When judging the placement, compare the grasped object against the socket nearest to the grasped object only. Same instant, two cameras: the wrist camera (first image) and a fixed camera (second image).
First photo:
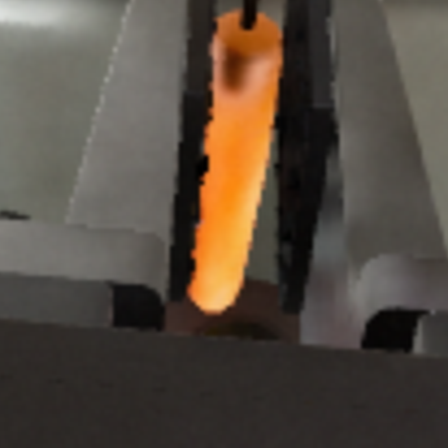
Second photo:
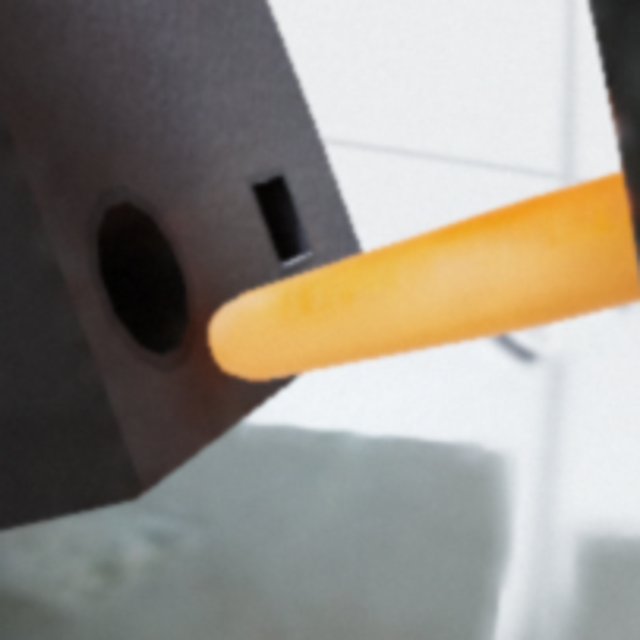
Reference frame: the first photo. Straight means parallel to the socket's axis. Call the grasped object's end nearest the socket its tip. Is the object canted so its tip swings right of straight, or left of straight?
Left
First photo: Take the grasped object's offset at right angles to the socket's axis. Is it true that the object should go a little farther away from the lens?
No
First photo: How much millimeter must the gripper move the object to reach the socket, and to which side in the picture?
3.9 mm to the right
